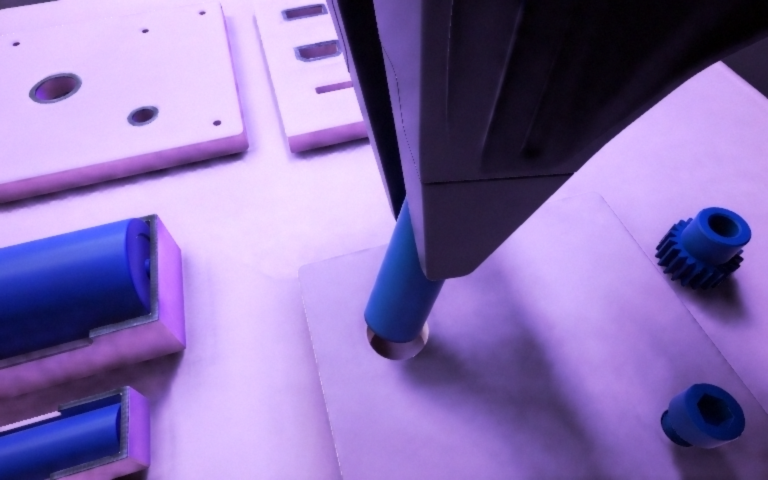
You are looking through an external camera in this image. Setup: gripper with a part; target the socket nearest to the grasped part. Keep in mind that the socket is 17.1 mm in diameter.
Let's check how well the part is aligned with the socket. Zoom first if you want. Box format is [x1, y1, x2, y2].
[300, 220, 480, 400]
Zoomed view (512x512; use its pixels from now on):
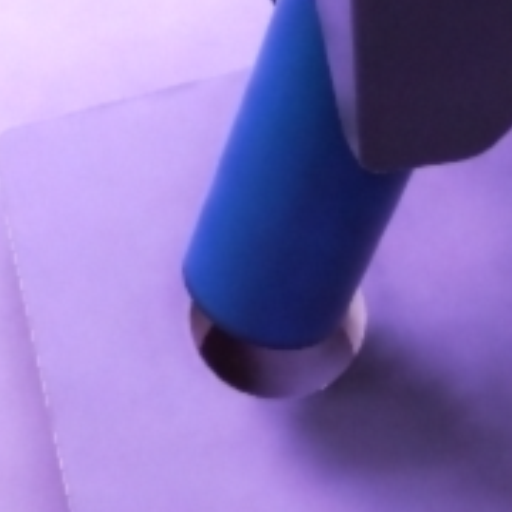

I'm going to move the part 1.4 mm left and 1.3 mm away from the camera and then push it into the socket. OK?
Not yet. That move goes the wrong way. Swing the part's back end 17 deg left and 20 deg towards the camera, pivoting on its lower end. Move the part 1.4 mm right and 1.3 mm away from the camera. Then slide it straight in.
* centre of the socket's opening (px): [277, 314]
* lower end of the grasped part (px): [263, 287]
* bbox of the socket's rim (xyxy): [190, 236, 364, 398]
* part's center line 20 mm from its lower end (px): [330, 125]
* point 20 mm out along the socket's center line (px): [278, 218]
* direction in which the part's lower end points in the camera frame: [-0.28, 0.78, 0.56]
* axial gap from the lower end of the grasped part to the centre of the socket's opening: 8.8 mm
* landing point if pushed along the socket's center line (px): [263, 326]
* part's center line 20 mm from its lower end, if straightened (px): [262, 179]
